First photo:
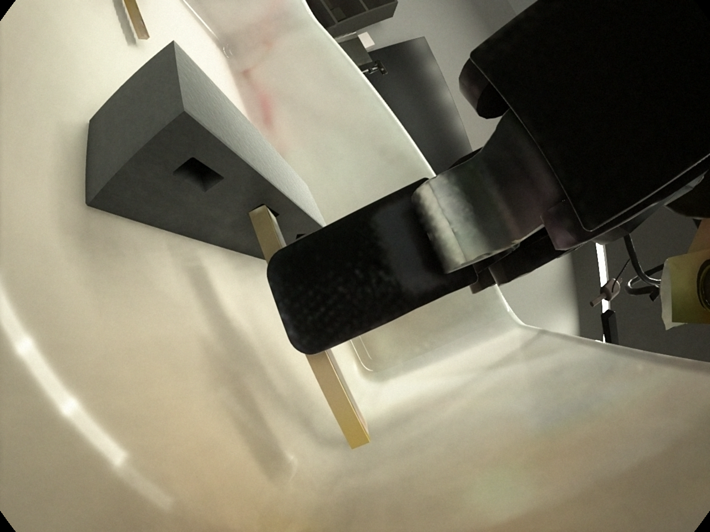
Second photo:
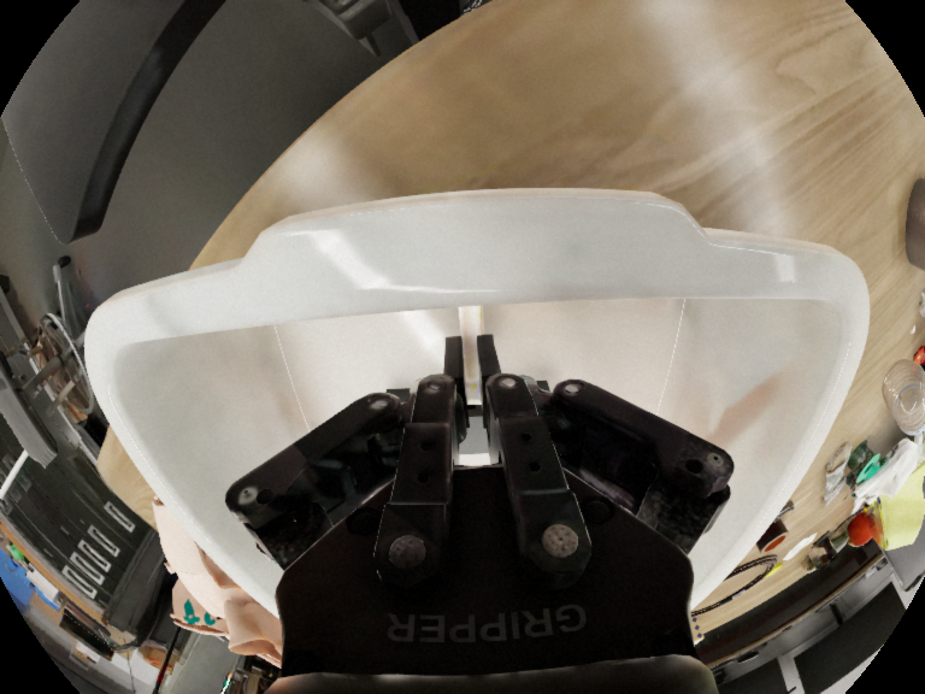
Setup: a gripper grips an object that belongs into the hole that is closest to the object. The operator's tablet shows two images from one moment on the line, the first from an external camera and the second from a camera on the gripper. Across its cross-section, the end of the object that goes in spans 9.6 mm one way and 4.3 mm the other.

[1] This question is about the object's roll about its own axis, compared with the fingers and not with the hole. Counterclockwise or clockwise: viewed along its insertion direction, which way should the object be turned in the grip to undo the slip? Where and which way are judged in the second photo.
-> It should be turned counterclockwise in the grip.
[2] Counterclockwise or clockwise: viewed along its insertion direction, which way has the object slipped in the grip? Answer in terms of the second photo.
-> It has slipped clockwise in the grip.
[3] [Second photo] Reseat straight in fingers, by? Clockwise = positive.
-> -12°
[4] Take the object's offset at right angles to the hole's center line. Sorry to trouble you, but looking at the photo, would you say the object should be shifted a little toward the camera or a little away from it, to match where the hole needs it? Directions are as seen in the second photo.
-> away
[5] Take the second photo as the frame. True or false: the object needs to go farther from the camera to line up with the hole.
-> True
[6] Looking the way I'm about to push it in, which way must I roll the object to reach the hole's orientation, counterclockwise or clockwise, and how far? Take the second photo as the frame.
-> Counterclockwise, 11°.
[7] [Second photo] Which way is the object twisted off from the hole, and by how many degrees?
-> Clockwise, 11°
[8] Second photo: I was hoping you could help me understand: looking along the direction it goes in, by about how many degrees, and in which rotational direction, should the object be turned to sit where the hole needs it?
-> 11° counterclockwise
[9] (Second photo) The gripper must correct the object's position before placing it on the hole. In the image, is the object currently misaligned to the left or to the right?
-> To the right
